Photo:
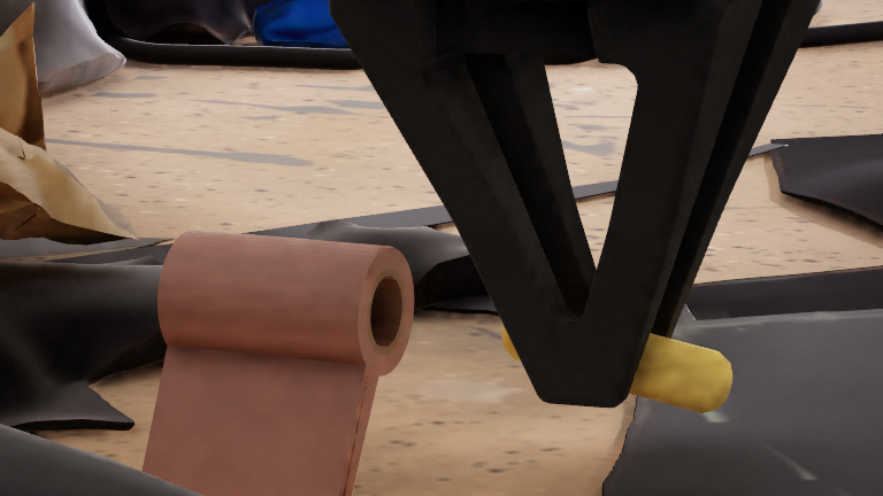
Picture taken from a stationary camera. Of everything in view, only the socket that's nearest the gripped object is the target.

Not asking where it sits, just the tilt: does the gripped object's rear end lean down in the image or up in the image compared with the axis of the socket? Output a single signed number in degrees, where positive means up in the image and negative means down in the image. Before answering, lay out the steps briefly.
Leading end at [507, 327]
30 mm back along its center line: [674, 372]
If it were straight, that would be at [676, 343]
The difference has a component of 29.2 px down in the image
At about 6.15 px/mm, that's 29.2 / 6.15 = 4.7 mm
Its rear end leans asin(4.7 / 30) = 9° that way, so its leading end points up in the image
So: -9

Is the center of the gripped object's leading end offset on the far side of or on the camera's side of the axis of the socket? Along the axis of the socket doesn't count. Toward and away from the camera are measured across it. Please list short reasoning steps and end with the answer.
Leading end at [507, 327], socket at [386, 311]
Gap along the axis ≈ 21.2 mm
Pushed straight in, it lands at [392, 316]
Its miss has a component of 6.9 px away from the camera
Scale that way ≈ 2.55 px/mm
Offset = 6.9 / 2.55 = 2.7 mm
So: Far side

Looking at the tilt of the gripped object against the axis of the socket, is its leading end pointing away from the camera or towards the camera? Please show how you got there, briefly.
If it were straight, the gripped object would be seen about 67° from end-on
It's seen about 69° from end-on
Its rear end leans 69 - 67 = 2° away from the camera, so its leading end points towards the camera
So: Towards

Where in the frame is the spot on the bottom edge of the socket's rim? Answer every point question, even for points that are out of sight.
[383, 348]

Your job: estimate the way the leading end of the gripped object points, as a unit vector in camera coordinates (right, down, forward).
[-0.90, -0.24, 0.38]
